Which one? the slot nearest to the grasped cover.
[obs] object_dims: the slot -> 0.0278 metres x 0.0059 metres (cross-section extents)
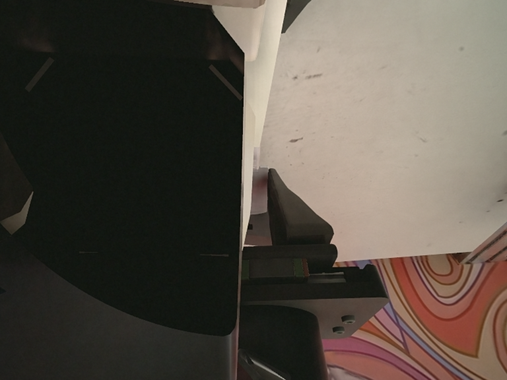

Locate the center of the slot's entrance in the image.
(237, 225)
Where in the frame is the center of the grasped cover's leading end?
(252, 213)
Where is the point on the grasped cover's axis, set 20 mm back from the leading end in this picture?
(252, 200)
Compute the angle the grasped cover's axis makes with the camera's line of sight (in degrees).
31 deg
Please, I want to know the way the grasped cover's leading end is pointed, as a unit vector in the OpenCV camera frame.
[0.02, 0.60, 0.80]
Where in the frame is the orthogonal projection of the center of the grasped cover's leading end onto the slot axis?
(237, 221)
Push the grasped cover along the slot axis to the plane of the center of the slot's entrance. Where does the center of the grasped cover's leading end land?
(252, 217)
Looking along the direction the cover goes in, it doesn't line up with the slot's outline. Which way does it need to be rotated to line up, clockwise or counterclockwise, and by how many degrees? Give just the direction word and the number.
clockwise 8
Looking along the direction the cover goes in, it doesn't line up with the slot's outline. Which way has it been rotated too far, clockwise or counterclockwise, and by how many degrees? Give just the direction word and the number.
counterclockwise 8
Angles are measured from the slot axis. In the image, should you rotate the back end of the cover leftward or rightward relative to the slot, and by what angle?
Rightward, 5°
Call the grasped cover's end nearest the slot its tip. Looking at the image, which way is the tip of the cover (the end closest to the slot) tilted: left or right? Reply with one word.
right
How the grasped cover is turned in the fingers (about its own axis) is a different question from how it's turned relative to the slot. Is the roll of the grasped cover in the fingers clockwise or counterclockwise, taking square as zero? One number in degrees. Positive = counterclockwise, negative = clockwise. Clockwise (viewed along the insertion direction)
1
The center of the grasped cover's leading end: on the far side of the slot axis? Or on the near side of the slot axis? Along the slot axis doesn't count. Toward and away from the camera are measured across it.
Far side
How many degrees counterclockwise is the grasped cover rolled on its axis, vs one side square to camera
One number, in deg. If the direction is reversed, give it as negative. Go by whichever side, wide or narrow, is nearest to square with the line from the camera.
0
